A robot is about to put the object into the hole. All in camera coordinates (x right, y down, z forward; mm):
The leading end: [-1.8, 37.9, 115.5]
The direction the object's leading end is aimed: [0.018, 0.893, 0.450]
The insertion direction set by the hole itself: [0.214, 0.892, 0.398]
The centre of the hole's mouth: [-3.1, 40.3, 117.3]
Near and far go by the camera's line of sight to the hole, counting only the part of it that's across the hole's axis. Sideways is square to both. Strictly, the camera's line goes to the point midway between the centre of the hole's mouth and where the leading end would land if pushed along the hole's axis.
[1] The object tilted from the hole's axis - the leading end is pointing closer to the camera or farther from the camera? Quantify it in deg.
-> 5° farther
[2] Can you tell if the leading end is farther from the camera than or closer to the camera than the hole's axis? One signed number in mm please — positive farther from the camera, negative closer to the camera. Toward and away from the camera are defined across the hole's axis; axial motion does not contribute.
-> -1.1
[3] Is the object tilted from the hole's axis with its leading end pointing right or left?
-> left
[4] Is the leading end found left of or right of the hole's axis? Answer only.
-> right
